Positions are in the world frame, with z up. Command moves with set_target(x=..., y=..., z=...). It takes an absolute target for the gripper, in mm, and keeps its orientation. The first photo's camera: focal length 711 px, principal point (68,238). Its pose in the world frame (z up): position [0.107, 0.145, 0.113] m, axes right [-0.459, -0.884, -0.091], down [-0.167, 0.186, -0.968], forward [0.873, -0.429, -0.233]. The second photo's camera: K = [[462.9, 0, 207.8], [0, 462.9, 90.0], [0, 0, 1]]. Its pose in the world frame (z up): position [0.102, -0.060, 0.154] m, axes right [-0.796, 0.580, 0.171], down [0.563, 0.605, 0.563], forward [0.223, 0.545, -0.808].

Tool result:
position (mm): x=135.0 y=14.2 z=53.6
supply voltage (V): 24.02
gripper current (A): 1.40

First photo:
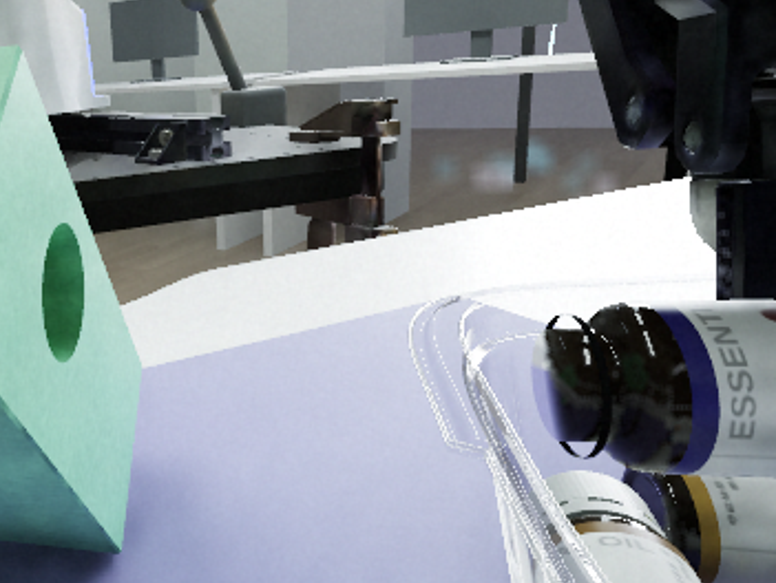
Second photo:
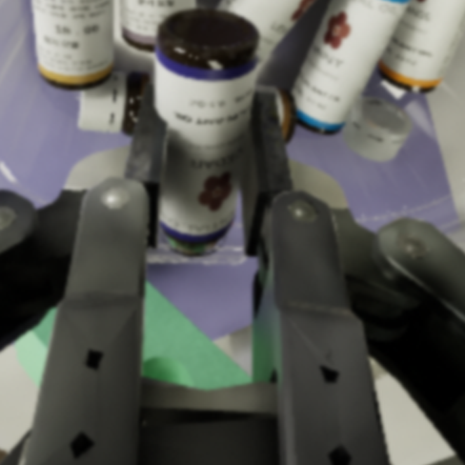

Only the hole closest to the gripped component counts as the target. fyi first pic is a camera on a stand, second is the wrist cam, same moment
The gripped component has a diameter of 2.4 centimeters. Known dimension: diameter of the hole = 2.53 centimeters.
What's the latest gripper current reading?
1.40 A
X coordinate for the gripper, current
135.0
